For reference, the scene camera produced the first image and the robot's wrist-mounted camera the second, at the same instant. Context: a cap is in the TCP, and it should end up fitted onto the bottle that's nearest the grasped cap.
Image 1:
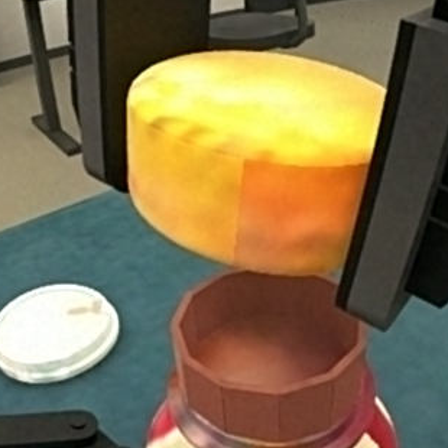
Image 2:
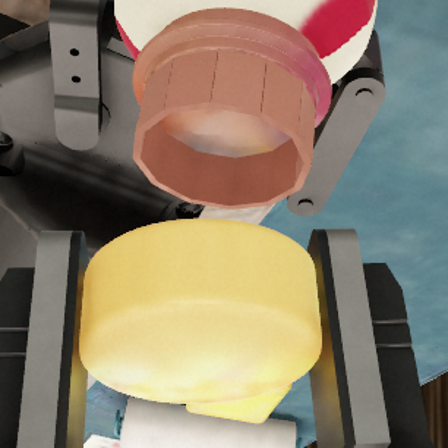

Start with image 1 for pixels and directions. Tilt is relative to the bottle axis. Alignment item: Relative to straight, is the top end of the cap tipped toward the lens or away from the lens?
The top end is tipped 4° toward the lens.
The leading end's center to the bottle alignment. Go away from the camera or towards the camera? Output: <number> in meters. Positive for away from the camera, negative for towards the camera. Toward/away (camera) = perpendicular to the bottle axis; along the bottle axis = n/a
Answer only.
-0.0004
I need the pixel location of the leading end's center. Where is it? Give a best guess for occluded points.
(264,195)
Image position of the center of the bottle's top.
(269,319)
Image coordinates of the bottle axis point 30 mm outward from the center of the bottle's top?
(262,153)
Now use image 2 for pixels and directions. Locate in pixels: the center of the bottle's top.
(221,162)
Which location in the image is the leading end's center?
(202,271)
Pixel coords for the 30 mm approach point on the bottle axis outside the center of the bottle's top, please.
(197,309)
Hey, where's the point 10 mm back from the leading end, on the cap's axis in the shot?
(203,325)
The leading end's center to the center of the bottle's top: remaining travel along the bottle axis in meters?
0.0231 m
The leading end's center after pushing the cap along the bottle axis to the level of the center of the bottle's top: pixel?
(219,160)
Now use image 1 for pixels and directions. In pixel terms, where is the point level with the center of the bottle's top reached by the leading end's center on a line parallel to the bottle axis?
(269,317)
